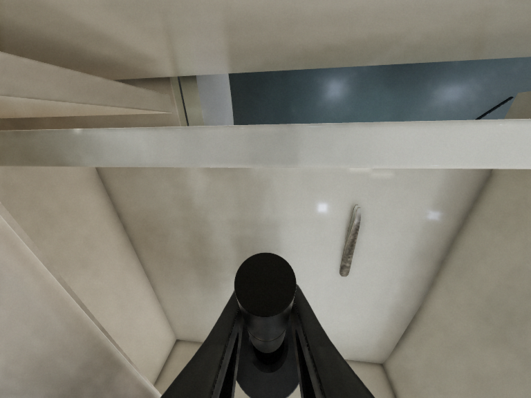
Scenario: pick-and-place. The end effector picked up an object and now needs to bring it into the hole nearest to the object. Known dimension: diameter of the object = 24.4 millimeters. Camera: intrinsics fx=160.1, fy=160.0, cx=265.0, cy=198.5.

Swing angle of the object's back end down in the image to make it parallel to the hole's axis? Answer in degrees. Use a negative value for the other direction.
10
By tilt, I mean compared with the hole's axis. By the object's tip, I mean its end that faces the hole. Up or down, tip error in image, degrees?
Down 10°
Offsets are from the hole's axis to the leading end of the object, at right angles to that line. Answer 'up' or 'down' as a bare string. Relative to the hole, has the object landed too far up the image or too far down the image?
up
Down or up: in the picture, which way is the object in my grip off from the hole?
up
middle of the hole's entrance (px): (268, 343)
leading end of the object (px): (267, 328)
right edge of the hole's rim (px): (288, 343)
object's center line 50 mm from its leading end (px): (266, 301)
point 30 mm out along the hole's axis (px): (267, 345)
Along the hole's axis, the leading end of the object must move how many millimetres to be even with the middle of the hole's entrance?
Unclear from nearly end-on: roughly 0 to 12 mm. A look from the side would settle it.
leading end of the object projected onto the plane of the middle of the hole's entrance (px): (267, 329)
